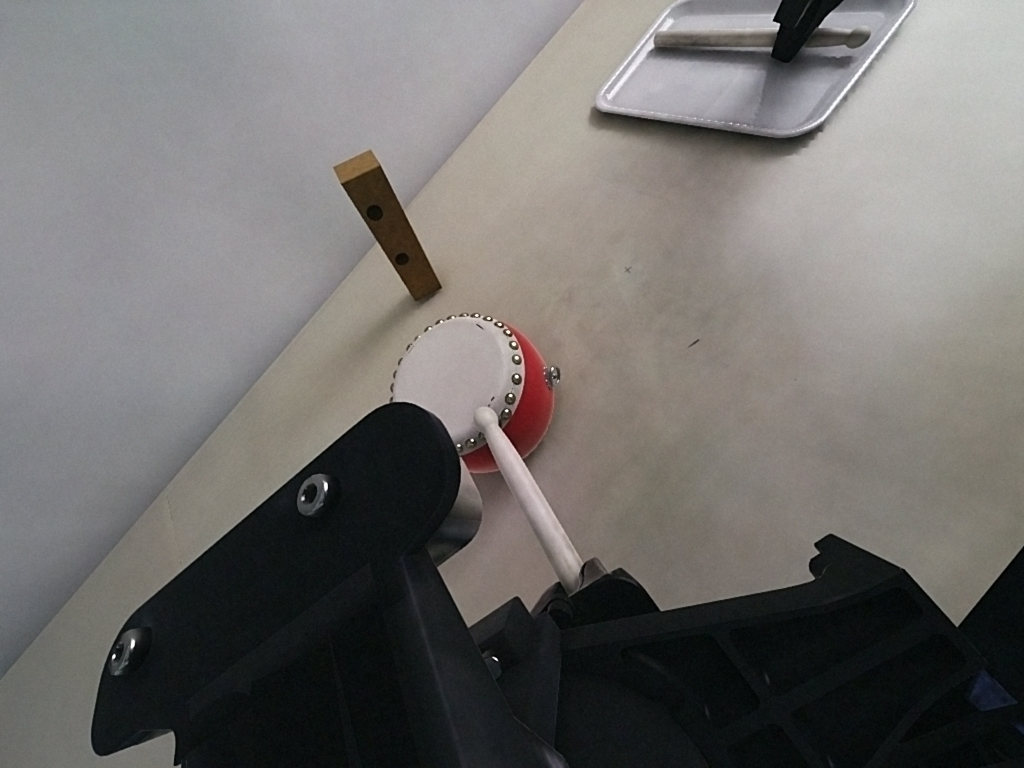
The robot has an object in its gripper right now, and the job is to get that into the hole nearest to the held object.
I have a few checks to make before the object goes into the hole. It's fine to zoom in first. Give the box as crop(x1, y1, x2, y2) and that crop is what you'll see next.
crop(180, 100, 610, 530)
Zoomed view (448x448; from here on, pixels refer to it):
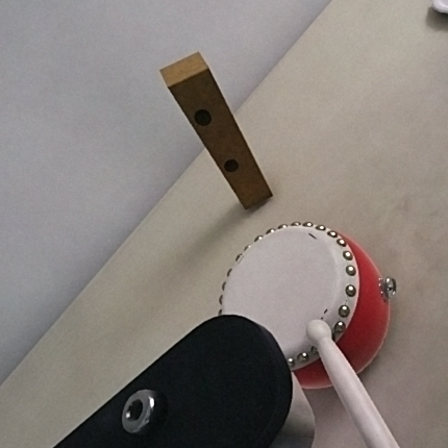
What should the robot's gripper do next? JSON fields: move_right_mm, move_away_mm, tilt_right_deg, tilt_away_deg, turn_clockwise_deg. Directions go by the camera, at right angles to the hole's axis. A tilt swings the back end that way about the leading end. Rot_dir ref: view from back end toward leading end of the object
{"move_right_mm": 0.0, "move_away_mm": 0.1, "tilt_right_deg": -1, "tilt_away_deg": 1, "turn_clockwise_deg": 0}
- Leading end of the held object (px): [312, 321]
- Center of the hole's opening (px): [202, 117]
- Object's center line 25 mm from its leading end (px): [330, 354]
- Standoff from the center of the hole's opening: 256 mm
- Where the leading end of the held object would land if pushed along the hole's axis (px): [202, 117]
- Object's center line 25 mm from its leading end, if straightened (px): [329, 355]
